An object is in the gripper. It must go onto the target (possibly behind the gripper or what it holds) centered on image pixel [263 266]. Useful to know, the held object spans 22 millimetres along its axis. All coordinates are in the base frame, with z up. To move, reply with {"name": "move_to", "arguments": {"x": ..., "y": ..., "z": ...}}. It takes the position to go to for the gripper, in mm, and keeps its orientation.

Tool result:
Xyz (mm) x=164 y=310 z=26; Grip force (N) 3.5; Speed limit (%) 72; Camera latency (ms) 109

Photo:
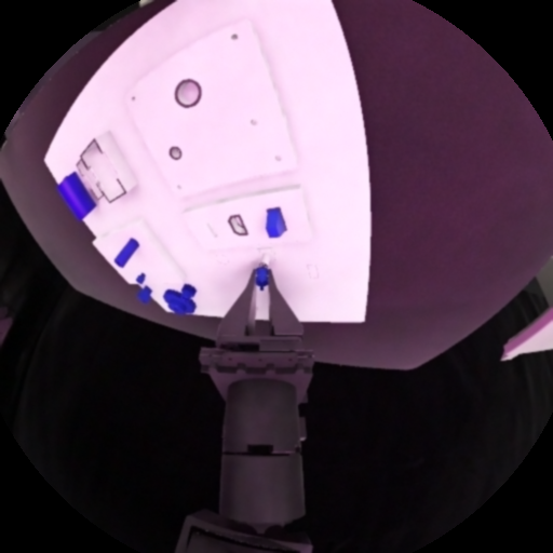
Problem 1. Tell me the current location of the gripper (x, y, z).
x=164 y=310 z=26
